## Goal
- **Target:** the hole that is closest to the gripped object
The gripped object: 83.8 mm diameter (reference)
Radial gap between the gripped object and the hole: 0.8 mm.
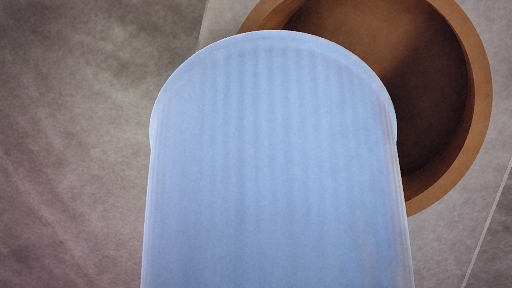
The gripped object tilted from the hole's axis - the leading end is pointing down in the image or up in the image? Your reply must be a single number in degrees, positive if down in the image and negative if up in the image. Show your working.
Leading end at (272, 142)
50 mm back along its center line: (275, 250)
If it were straight, that would be at (221, 182)
The difference has a component of 70.3 px down in the image
At about 3.57 px/mm, that's 70.3 / 3.57 = 19.7 mm
Its back end leans asin(19.7 / 50) = 23° that way, so its leading end points up in the image
Final answer: -23
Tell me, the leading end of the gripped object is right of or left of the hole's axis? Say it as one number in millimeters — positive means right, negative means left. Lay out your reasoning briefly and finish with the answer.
Leading end at (272, 142), hole at (348, 99)
Gap along the axis ≈ 20.9 mm
Pushed straight in, it lands at (287, 131)
Its miss has a component of 60.1 px left
Scale that way ≈ 2.68 px/mm
Offset = 60.1 / 2.68 = 22.4 mm
Final answer: -22.4
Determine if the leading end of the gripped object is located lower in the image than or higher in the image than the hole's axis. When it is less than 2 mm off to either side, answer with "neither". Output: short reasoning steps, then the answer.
Leading end at (272, 142), hole at (348, 99)
Gap along the axis ≈ 20.9 mm
Pushed straight in, it lands at (287, 131)
Its miss has a component of 34.3 px down in the image
Scale that way ≈ 2.67 px/mm
Offset = 34.3 / 2.67 = 12.8 mm
Final answer: Lower
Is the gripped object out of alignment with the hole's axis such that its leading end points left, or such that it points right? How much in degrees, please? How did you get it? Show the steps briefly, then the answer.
Leading end at (272, 142)
50 mm back along its center line: (275, 250)
If it were straight, that would be at (221, 182)
The difference has a component of 47.0 px right
At about 3.61 px/mm, that's 47.0 / 3.61 = 13.0 mm
Its back end leans asin(13.0 / 50) = 15° that way, so its leading end points left
Final answer: Left, 15°
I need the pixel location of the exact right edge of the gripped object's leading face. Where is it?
(396, 131)
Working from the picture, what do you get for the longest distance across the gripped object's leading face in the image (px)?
246 px
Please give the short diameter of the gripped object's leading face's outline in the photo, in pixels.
201 px
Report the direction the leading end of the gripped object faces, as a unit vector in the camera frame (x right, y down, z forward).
[0.01, -0.59, 0.81]
